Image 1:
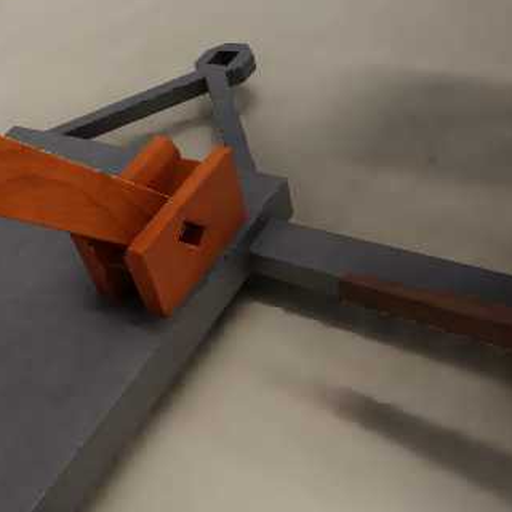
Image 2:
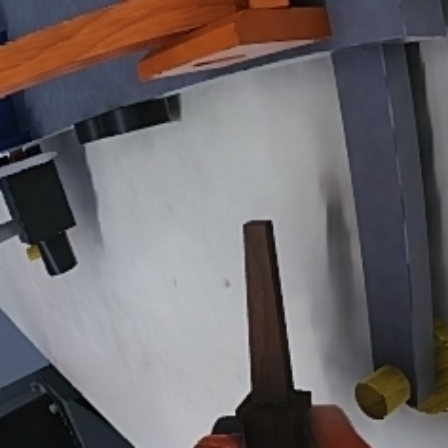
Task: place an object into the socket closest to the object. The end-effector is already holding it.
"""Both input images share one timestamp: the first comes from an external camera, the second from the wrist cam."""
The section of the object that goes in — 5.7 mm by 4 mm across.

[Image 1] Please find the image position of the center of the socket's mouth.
(193, 233)
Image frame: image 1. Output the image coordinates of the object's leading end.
(343, 285)
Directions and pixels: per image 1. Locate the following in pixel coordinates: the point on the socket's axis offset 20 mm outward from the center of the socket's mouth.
(282, 258)
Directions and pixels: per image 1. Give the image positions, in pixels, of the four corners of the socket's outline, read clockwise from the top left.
(186, 219), (207, 225), (201, 248), (179, 242)
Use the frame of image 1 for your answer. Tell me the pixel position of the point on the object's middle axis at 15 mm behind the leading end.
(431, 307)
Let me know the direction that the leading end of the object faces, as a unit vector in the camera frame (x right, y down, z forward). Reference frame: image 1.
[-0.67, -0.20, 0.71]
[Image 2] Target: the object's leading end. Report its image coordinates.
(257, 221)
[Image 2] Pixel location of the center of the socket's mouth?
(217, 60)
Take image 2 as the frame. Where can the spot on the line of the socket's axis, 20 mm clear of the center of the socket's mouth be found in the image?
(241, 163)
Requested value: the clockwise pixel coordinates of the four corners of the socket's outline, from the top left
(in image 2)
(192, 65), (241, 53), (242, 56), (195, 66)
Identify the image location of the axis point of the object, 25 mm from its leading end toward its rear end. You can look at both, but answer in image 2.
(268, 338)
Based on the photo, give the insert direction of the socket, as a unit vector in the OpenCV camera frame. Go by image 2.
[-0.21, -0.88, -0.44]
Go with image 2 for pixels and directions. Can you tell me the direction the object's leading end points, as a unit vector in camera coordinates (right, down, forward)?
[-0.09, -0.91, -0.41]
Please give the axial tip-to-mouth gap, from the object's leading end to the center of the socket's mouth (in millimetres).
32.0
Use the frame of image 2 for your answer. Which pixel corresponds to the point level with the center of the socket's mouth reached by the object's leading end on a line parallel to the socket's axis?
(221, 60)
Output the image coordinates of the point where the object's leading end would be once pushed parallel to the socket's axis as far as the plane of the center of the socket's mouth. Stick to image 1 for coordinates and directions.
(192, 241)
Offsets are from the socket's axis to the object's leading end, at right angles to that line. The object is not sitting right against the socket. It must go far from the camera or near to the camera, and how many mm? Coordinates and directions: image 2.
Near to the camera, by 1.6 mm.
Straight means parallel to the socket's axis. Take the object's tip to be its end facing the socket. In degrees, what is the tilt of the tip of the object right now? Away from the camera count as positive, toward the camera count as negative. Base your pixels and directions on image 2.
+1.7°
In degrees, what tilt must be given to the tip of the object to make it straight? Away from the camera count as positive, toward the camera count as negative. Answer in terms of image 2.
-1.7°
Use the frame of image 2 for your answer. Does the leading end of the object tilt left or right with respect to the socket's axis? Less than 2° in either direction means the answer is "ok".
right
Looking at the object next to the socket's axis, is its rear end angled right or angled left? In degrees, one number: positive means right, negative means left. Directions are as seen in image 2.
-6.7
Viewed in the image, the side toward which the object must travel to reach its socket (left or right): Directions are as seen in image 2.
Left
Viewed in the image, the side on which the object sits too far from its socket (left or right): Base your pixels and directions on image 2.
Right
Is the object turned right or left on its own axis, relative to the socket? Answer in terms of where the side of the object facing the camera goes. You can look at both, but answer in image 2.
left
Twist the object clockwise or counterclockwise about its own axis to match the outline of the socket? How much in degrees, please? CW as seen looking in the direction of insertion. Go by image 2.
22.6° clockwise
